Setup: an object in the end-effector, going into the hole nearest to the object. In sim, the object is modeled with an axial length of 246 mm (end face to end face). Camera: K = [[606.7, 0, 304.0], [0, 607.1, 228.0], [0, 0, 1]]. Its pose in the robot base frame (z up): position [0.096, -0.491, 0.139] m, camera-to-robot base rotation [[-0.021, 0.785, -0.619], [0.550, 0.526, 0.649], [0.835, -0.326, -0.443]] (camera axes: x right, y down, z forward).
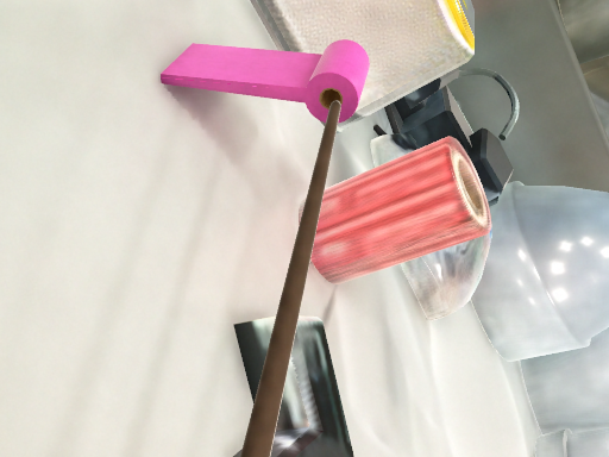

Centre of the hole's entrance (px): [331, 98]
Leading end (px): [336, 103]
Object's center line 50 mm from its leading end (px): [314, 199]
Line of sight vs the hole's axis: 25 degrees
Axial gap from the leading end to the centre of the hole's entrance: 8 mm
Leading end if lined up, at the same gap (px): [327, 107]
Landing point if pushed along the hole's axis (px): [339, 94]
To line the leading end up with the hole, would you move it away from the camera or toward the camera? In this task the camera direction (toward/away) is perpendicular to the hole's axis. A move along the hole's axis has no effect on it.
Away
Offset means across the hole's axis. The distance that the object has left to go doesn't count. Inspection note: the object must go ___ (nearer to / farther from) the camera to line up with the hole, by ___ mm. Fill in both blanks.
Farther from, 3 mm
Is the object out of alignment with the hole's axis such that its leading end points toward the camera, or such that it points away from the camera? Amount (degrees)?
Toward, 12 degrees
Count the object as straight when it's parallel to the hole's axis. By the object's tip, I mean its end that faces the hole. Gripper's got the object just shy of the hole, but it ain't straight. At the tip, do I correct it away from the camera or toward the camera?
Away
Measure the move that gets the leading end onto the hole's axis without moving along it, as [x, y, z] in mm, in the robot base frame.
[0.0, -0.1, -3.8]
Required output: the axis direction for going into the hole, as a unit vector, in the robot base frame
[-0.95, 0.32, 0.00]
